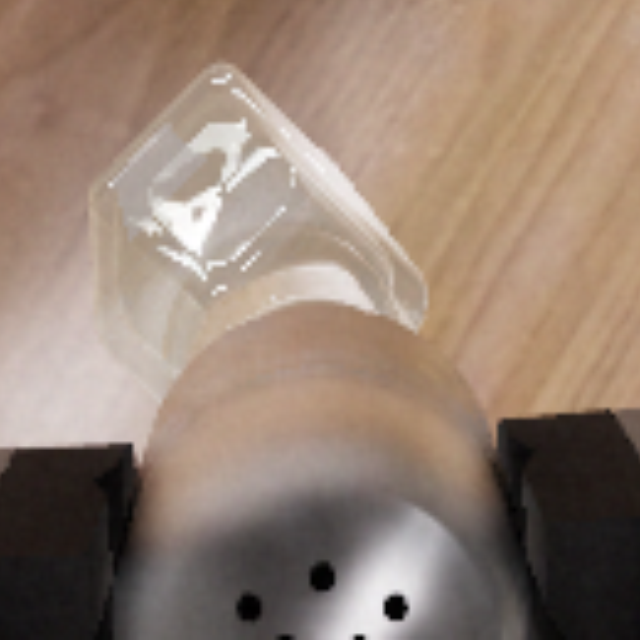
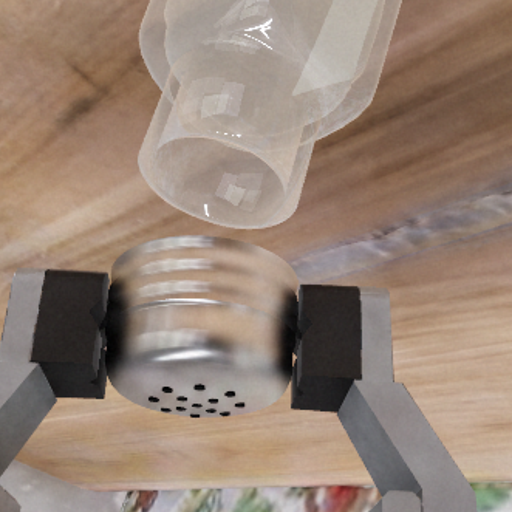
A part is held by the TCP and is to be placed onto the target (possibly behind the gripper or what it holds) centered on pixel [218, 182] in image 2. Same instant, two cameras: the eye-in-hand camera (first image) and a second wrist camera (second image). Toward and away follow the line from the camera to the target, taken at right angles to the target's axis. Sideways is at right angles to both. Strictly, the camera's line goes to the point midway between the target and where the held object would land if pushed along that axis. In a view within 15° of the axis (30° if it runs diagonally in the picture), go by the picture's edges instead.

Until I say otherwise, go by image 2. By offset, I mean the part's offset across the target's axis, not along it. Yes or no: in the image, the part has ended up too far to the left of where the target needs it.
No
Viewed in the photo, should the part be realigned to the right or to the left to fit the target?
Left
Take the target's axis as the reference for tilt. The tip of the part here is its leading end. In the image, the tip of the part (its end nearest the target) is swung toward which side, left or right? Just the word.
left
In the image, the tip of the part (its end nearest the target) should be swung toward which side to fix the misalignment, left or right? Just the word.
right
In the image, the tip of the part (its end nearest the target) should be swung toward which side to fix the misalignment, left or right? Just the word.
right
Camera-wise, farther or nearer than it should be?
Farther
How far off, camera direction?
3.3 mm too far from the camera.
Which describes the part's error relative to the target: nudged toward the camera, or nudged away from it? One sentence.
It's nudged away from the camera.
